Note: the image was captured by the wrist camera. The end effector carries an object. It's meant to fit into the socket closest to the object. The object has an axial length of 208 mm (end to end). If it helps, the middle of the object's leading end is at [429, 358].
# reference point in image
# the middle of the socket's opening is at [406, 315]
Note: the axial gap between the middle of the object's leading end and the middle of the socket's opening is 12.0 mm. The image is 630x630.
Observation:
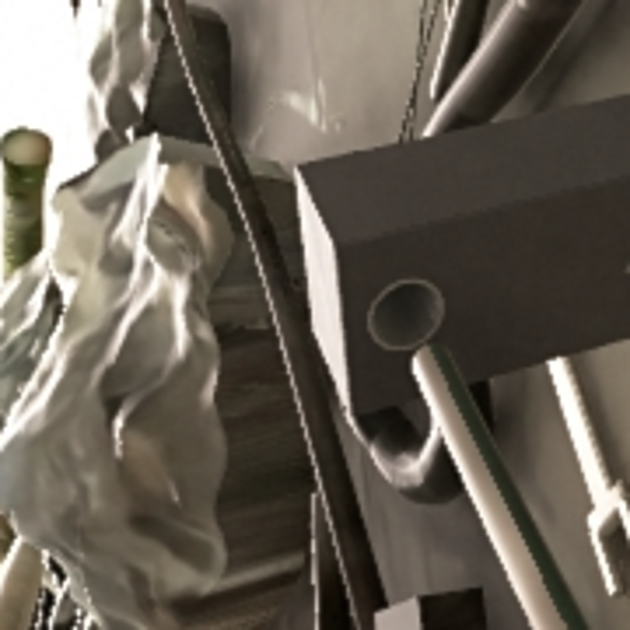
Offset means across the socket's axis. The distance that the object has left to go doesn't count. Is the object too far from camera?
No
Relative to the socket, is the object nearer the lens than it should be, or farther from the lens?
Nearer
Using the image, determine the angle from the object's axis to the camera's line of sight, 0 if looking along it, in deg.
45.0
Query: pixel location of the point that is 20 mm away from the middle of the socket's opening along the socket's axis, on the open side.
[469, 439]
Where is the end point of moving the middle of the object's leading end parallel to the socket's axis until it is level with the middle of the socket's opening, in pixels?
[393, 287]
